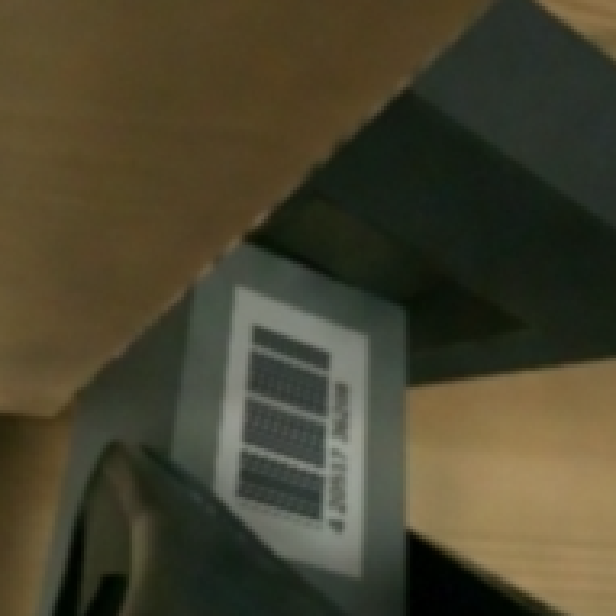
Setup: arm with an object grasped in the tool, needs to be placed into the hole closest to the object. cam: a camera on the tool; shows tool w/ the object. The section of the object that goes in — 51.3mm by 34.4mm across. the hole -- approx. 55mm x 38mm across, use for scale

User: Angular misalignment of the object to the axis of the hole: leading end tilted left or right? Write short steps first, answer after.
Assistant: Leading end at (229, 351)
20 mm back along its center line: (217, 456)
If it were straight, that would be at (180, 461)
The difference has a component of 33.3 px right
At about 6.3 px/mm, that's 33.3 / 6.3 = 5.3 mm
Its tail end leans asin(5.3 / 20) = 15° that way, so its leading end points left
=> Left

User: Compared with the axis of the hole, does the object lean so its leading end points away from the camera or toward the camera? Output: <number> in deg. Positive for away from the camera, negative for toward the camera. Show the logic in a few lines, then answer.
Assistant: If it were straight, the object would be seen about 76° from end-on
It's seen about 54° from end-on
Its tail end leans 76 - 54 = 22° toward the camera, so its leading end points away from the camera
=> 22

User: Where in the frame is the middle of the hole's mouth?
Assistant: (343, 297)

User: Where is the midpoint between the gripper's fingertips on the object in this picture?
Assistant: (303, 460)

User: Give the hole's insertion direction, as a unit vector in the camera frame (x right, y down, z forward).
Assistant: [0.39, -0.91, 0.16]

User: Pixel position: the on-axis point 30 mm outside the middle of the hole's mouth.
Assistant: (274, 459)

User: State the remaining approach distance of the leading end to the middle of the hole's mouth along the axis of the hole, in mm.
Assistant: 16.4 mm

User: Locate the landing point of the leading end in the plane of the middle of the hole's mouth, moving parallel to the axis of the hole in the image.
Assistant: (267, 265)
